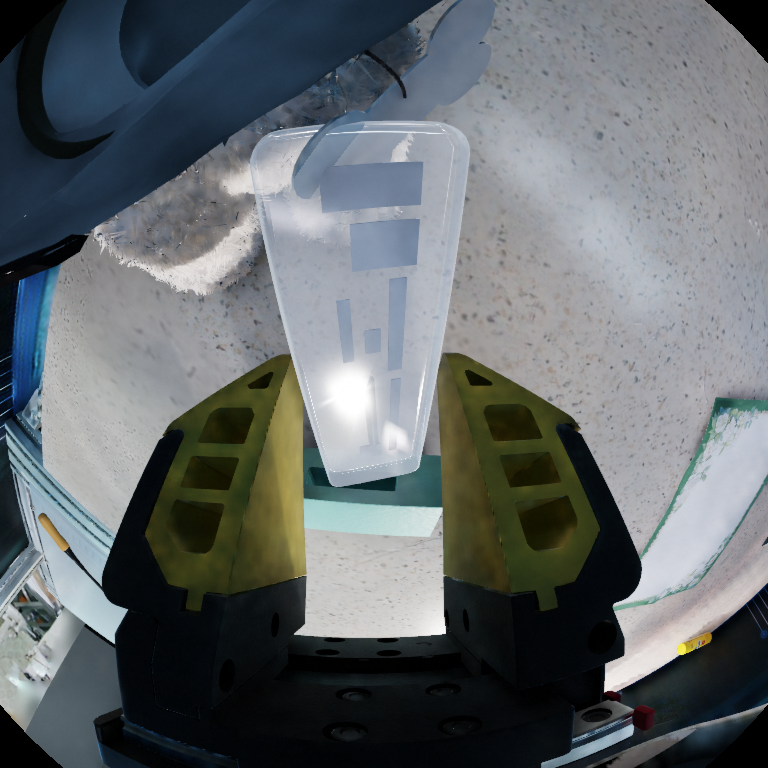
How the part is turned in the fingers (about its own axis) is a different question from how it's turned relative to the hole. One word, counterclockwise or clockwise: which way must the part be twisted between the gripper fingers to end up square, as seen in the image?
clockwise

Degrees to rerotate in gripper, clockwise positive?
+11°

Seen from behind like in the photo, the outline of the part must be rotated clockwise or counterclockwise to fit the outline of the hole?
clockwise

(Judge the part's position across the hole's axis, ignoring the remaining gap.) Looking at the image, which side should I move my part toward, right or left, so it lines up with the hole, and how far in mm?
Left, 9.7 mm

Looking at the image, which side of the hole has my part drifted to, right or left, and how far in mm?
Right, 9.7 mm

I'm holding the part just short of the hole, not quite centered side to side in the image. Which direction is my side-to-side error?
Rightward.
